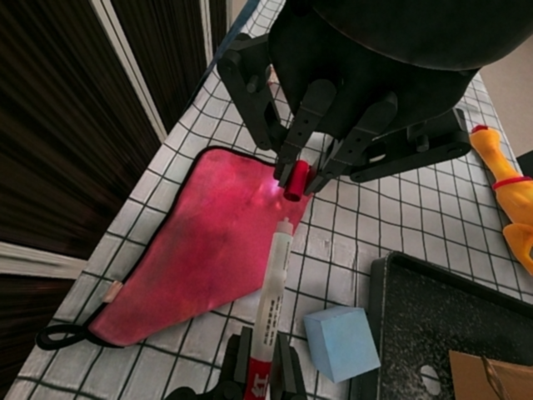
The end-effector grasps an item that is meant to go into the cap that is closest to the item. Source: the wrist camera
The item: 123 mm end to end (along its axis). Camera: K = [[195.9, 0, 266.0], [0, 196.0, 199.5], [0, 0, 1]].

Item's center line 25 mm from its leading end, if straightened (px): (278, 246)
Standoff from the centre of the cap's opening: 19 mm
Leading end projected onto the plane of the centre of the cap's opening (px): (292, 197)

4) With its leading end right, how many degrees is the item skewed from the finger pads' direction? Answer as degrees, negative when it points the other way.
+1

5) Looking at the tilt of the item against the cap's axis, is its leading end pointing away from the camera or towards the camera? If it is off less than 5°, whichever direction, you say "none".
none

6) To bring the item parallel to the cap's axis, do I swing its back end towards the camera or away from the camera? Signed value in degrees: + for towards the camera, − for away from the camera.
+2
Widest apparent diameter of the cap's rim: 16 px
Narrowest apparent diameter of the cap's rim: 8 px
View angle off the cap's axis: 62°
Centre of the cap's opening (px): (292, 197)

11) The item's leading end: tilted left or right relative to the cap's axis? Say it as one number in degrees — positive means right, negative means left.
-5

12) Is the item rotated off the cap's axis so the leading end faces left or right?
Left
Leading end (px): (286, 217)

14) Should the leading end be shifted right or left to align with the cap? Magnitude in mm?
0 mm
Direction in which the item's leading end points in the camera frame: [0.22, -0.89, 0.41]
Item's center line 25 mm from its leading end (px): (280, 247)
